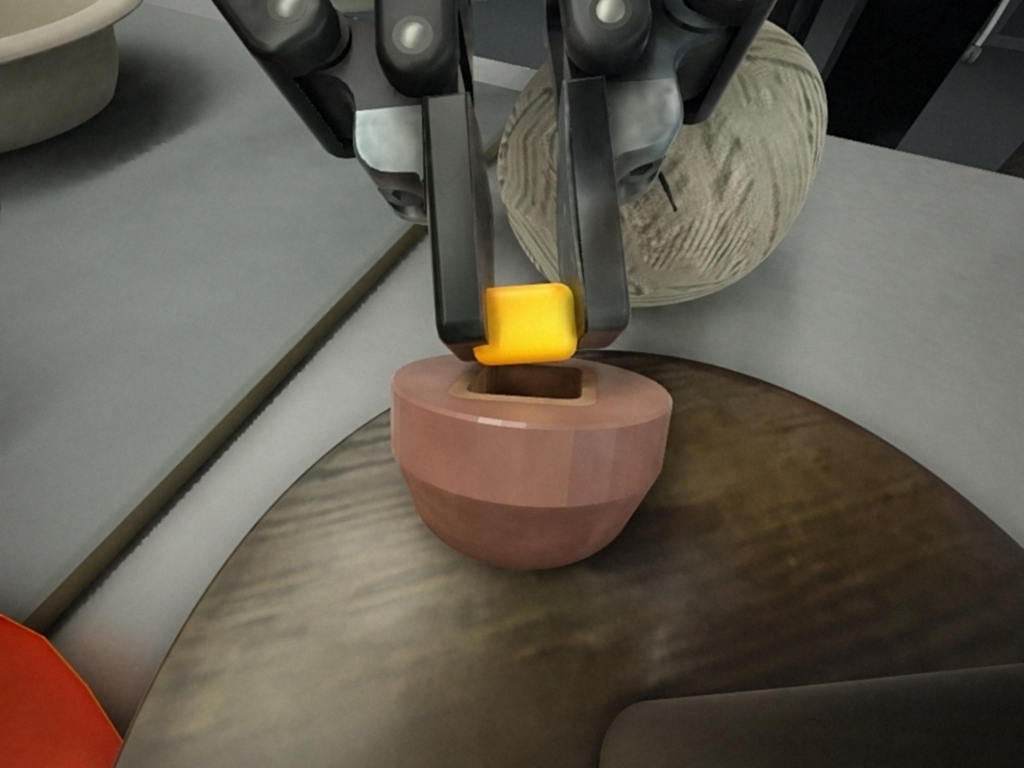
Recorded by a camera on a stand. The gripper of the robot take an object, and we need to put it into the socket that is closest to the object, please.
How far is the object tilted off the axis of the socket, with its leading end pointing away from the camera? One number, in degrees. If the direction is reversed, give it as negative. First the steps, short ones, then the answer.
If it were straight, the object would be seen about 79° from end-on
It's seen about 83° from end-on
Its back end leans 83 - 79 = 4° further from the camera, so its leading end points nearer to the camera
Final answer: -4

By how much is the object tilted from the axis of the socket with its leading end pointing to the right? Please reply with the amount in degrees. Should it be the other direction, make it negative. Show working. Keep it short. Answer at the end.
Leading end at (532, 358)
10 mm back along its center line: (528, 299)
If it were straight, that would be at (537, 300)
The difference has a component of 9.2 px to the left
At about 5.91 px/mm, that's 9.2 / 5.91 = 1.6 mm
Its back end leans asin(1.6 / 10) = 9° that way, so its leading end points to the right
Final answer: 9

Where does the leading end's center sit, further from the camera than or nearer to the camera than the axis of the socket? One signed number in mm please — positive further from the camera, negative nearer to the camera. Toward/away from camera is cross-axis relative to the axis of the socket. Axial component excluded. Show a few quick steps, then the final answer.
Leading end at (532, 358), socket at (530, 378)
Gap along the axis ≈ 3.6 mm
Pushed straight in, it lands at (531, 378)
Its miss has a component of 0.2 px further from the camera
Scale that way ≈ 1.37 px/mm
Offset = 0.2 / 1.37 = 0.1 mm
Final answer: 0.1

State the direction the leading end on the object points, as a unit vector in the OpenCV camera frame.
[0.09, 0.98, 0.17]

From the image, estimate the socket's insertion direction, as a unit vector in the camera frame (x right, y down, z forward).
[-0.06, 0.96, 0.26]
